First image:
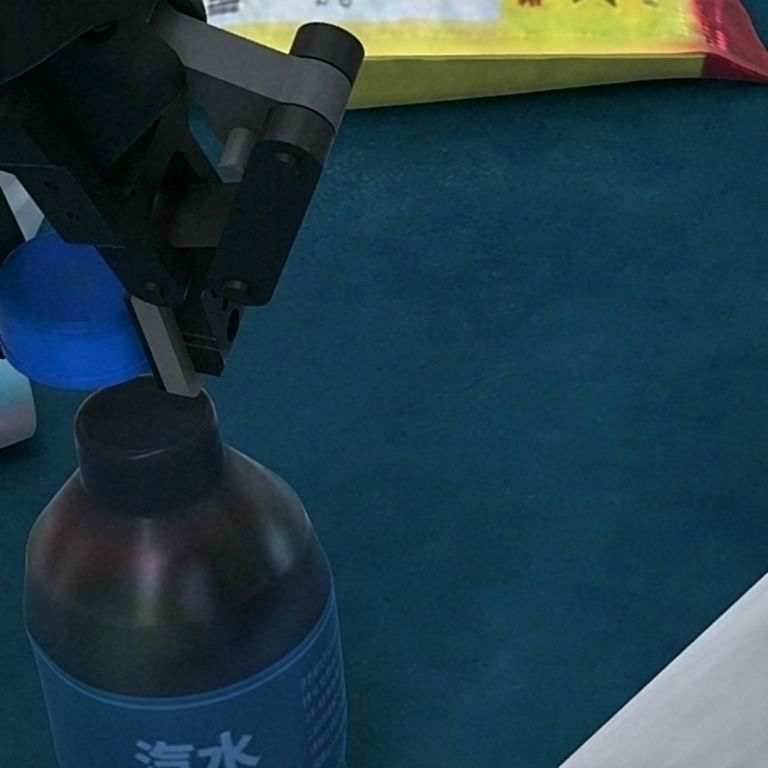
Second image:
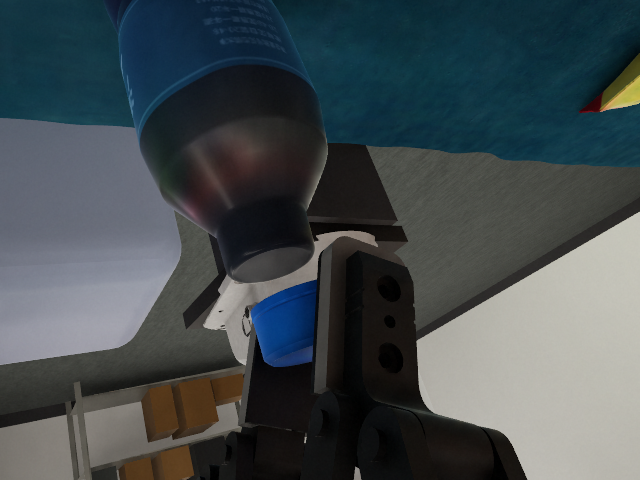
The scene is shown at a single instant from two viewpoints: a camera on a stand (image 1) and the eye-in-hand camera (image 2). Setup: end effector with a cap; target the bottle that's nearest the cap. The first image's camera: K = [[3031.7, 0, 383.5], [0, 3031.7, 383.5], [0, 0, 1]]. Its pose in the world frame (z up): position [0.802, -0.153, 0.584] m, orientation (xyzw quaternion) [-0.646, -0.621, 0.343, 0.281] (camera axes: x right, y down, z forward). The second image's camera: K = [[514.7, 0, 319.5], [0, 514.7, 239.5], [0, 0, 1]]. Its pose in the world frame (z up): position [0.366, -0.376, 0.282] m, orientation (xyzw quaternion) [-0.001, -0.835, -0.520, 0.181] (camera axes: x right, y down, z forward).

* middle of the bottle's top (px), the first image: [142, 411]
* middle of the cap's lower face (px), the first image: [88, 334]
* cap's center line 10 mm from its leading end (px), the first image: [84, 293]
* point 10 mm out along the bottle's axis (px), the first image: [135, 371]
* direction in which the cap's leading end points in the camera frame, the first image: [0.02, 0.78, 0.63]
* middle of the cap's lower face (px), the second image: [312, 297]
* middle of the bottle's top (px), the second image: [273, 265]
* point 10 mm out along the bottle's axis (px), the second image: [282, 296]
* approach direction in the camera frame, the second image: [-0.30, -0.87, 0.39]
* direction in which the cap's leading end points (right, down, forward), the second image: [-0.27, -0.90, 0.34]
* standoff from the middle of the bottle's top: 15.3 mm
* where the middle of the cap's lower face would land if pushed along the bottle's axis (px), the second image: [296, 248]
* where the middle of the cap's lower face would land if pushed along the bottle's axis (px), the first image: [100, 396]
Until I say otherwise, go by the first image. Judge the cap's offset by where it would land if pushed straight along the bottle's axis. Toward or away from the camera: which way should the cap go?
Toward the camera
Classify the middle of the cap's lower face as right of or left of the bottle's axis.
left
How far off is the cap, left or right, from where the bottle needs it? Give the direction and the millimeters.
7.5 mm left
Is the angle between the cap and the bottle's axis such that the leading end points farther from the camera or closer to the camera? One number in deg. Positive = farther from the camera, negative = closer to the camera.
+2.1
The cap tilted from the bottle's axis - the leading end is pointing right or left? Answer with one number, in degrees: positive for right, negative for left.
-3.9
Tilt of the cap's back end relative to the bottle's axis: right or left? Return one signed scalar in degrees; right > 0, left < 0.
+3.9
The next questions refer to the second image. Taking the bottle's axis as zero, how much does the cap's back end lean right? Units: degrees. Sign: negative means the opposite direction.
-2.3
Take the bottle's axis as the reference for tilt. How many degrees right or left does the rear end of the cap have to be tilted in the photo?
2.3° right.
